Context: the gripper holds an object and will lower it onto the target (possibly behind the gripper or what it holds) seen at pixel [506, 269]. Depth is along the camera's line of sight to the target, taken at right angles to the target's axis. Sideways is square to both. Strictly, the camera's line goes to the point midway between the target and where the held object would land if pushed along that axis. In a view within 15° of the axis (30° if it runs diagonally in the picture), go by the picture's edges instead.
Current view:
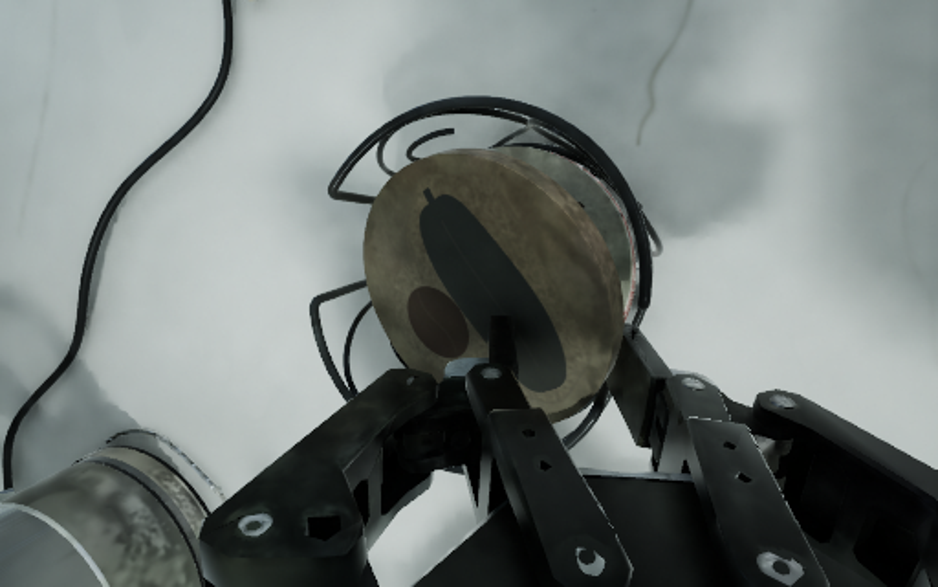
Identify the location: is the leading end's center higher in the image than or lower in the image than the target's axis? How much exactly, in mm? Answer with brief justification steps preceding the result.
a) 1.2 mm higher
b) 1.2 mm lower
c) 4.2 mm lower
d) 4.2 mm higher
Leading end at (485, 292), target at (506, 269)
Gap along the axis ≈ 35.5 mm
Pushed straight on, it lands at (511, 278)
Its miss has a component of 10.1 px down in the image
Scale that way ≈ 2.42 px/mm
Offset = 10.1 / 2.42 = 4.2 mm
Answer: c

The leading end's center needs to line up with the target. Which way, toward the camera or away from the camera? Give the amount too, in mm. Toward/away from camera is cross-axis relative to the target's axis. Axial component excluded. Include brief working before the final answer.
Leading end at (485, 292), target at (506, 269)
Gap along the axis ≈ 35.5 mm
Pushed straight on, it lands at (511, 278)
Its miss has a component of 1.2 px toward the camera
Scale that way ≈ 2.32 px/mm
Offset = 1.2 / 2.32 = 0.5 mm
Answer: away, 0.5 mm

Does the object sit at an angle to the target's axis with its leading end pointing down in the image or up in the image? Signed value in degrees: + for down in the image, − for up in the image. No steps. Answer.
-6

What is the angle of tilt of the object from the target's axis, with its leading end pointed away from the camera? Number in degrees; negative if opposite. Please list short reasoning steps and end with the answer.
Leading end at (485, 292)
10 mm back along its center line: (469, 304)
If it were straight, that would be at (475, 297)
The difference has a component of 10.0 px away from the camera
At about 2.78 px/mm, that's 10.0 / 2.78 = 3.6 mm
Its tail end leans asin(3.6 / 10) = 21° that way, so its leading end points toward the camera
Answer: -21
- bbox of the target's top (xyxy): [399, 147, 631, 385]
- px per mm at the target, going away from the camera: 2.3
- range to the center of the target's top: 21.3 cm
